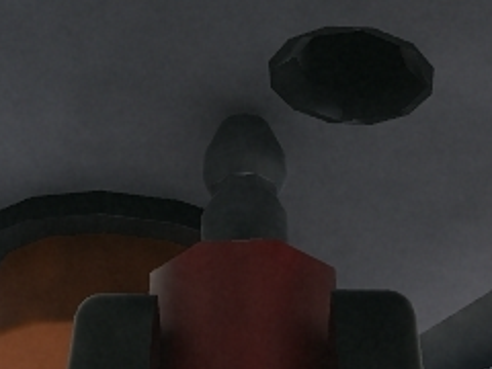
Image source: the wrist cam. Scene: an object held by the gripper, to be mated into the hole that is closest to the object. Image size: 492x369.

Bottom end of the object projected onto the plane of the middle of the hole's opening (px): (245, 118)
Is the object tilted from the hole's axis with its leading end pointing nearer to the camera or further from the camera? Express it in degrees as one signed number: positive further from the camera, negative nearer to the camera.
4
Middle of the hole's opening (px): (350, 77)
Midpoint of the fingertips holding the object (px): (244, 366)
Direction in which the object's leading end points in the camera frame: [0.04, -0.76, 0.65]
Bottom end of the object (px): (244, 127)
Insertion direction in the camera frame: [0.13, -0.80, 0.59]
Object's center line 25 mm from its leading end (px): (244, 359)
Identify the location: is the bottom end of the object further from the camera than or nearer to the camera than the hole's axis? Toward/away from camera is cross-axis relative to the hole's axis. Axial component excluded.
Further
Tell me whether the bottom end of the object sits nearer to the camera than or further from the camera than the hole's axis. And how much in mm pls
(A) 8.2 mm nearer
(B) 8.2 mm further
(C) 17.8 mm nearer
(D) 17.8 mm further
B
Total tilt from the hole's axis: 7°
